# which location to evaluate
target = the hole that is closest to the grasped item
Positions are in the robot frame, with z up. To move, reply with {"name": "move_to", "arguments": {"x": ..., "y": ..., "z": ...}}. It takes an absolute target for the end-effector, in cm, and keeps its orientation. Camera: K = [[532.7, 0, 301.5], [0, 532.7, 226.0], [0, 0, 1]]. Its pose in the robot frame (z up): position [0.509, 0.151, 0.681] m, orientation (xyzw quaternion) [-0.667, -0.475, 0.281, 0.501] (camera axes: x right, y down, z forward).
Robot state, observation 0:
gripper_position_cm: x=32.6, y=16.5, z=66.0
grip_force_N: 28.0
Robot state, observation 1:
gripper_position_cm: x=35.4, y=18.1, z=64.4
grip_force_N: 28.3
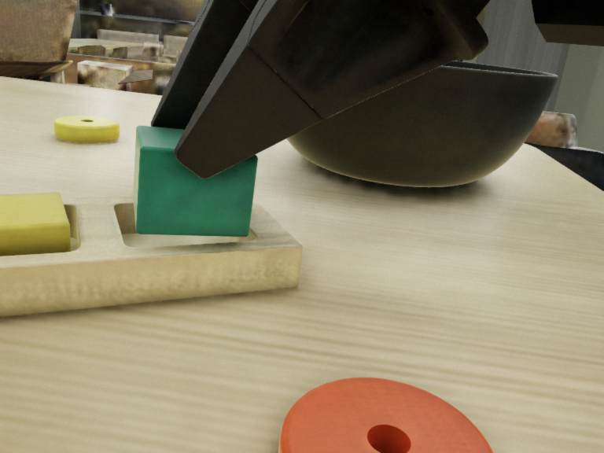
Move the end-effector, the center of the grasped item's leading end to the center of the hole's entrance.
{"name": "move_to", "arguments": {"x": 34.9, "y": 18.0, "z": 64.1}}
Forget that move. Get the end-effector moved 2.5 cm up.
{"name": "move_to", "arguments": {"x": 35.4, "y": 18.1, "z": 66.9}}
